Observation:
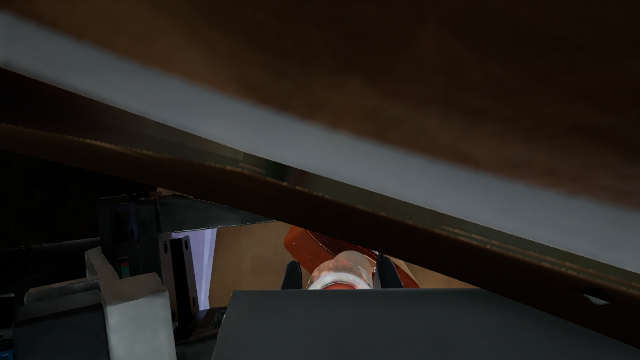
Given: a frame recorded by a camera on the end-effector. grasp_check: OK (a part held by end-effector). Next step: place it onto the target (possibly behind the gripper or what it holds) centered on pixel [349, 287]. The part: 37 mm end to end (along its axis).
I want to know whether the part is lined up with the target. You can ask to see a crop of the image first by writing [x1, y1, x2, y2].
[250, 220, 390, 360]
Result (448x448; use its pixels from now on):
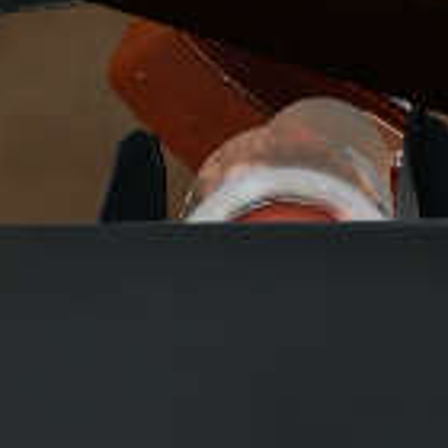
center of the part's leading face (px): (282, 223)
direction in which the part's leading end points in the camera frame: [0.03, 0.09, 1.00]
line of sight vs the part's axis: 10°

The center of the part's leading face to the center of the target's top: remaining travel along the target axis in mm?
Unclear from nearly end-on: probably 0 to 11 mm. A side view would settle it.
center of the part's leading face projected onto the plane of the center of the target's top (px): (282, 217)
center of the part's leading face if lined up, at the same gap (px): (317, 222)

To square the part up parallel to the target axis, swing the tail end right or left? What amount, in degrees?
3° left
